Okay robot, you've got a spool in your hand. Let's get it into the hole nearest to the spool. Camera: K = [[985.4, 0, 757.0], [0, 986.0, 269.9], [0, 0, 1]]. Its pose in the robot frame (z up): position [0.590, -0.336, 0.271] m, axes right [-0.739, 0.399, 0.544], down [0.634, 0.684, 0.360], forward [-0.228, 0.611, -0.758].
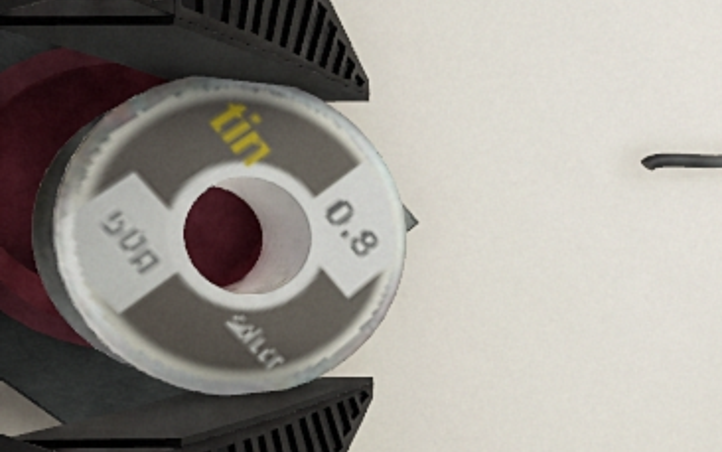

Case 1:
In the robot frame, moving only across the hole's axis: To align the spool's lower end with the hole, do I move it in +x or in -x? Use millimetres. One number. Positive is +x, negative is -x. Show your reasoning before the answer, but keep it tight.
Move right ≈ -9.5 mm, along [-0.89, 0.46, 0.00]
Move away from the camera ≈ -3.9 mm, along [0.46, 0.89, 0.00]
x: -9.5 × -0.89 + -3.9 × 0.46 = 6.7 mm
Final answer: 6.7
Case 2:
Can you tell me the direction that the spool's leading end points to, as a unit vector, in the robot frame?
[0.31, 0.16, -0.94]
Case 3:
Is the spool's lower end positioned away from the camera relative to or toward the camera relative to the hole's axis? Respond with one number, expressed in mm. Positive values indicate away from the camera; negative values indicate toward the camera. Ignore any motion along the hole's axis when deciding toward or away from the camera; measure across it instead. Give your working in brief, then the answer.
Leading end at (206, 237), hole at (141, 204)
Gap along the axis ≈ 16.0 mm
Pushed straight in, it lands at (197, 212)
Its miss has a component of 18.2 px away from the camera
Scale that way ≈ 4.61 px/mm
Offset = 18.2 / 4.61 = 3.9 mm
Final answer: 3.9
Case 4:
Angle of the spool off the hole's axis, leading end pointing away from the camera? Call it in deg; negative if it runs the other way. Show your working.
Leading end at (206, 237)
30 mm back along its center line: (250, 239)
If it were straight, that would be at (226, 293)
The difference has a component of 44.4 px toward the camera
At about 5.26 px/mm, that's 44.4 / 5.26 = 8.4 mm
Its back end leans asin(8.4 / 30) = 16° that way, so its leading end points away from the camera
Final answer: 16
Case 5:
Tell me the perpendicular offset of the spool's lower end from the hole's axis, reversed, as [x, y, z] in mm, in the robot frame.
[6.6, -7.9, 0.0]
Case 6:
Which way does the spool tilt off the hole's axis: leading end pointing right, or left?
Left
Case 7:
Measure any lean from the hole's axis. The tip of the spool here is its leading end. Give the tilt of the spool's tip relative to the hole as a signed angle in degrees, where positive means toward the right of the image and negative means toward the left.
-11°
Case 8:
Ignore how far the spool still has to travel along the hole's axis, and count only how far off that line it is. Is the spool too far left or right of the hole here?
right
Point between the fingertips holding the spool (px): (311, 240)
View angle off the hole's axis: 18°
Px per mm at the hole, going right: 5.6
